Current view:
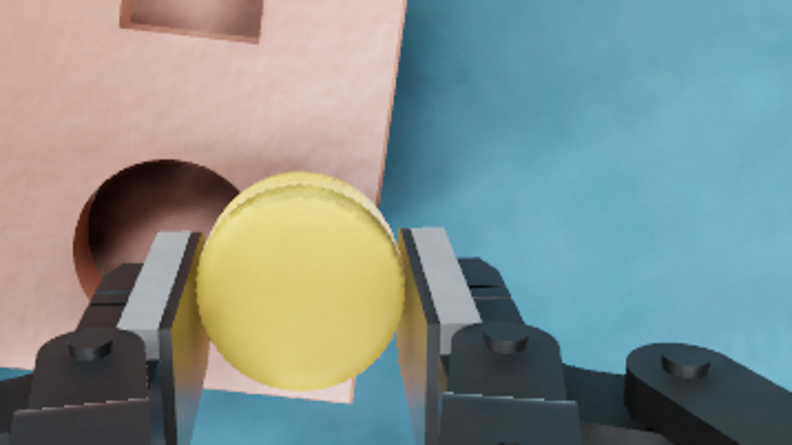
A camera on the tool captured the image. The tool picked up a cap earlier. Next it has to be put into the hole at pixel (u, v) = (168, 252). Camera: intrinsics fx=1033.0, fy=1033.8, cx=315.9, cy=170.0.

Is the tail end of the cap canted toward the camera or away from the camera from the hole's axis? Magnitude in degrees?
toward, 7°
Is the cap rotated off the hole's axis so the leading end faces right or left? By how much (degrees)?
right, 2°
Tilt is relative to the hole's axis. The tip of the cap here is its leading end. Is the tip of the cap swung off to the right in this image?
Yes.
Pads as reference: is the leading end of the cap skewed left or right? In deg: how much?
0°
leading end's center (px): (301, 266)
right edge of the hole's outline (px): (262, 272)
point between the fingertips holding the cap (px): (301, 305)
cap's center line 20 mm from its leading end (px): (301, 290)
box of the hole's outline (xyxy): [72, 159, 263, 342]
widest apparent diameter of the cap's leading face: 191 px
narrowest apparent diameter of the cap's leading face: 188 px
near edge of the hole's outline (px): (187, 161)
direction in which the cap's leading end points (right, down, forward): [-0.01, -0.07, 1.00]
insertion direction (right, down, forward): [-0.02, -0.20, 0.98]
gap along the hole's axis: 7 mm
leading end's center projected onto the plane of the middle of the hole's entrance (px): (301, 254)
